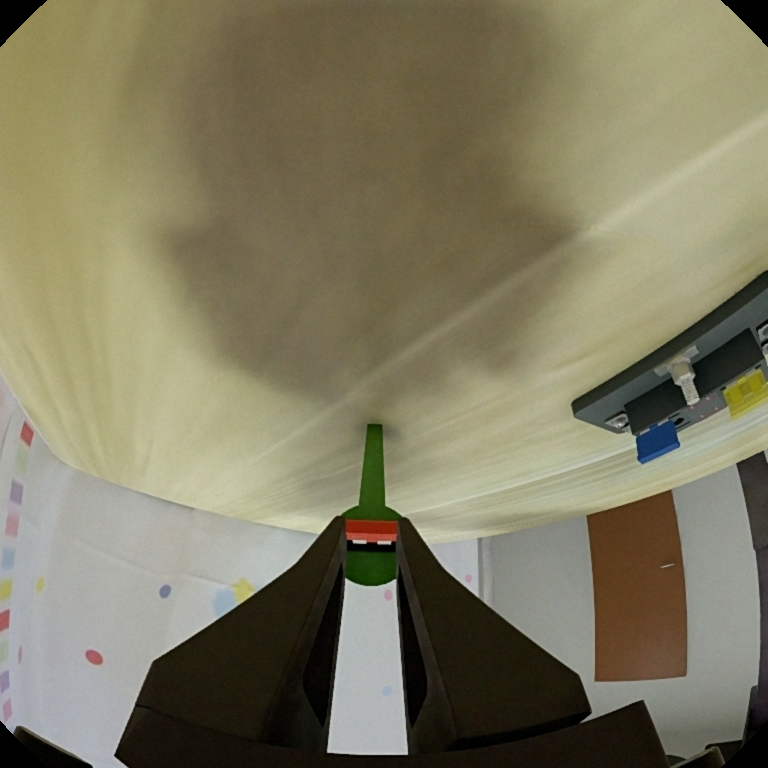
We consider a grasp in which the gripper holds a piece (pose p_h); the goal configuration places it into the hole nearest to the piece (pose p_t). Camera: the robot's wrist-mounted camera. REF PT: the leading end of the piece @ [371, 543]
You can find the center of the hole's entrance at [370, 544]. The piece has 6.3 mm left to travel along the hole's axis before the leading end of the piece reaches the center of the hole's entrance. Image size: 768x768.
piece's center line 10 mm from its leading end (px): [371, 535]
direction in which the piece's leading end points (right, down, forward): [-0.02, 0.66, 0.75]
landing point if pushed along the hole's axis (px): [371, 544]
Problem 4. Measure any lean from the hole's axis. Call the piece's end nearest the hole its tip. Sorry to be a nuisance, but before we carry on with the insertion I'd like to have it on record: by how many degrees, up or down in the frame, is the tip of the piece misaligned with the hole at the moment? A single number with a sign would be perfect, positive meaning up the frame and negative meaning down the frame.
-10°
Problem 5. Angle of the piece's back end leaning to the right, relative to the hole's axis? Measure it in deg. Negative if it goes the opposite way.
-1
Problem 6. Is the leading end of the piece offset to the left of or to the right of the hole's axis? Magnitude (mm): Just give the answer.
0 mm
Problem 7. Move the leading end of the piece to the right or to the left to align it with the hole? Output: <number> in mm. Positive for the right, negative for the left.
0
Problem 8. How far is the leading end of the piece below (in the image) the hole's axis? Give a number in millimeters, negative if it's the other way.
0
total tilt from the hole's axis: 10°
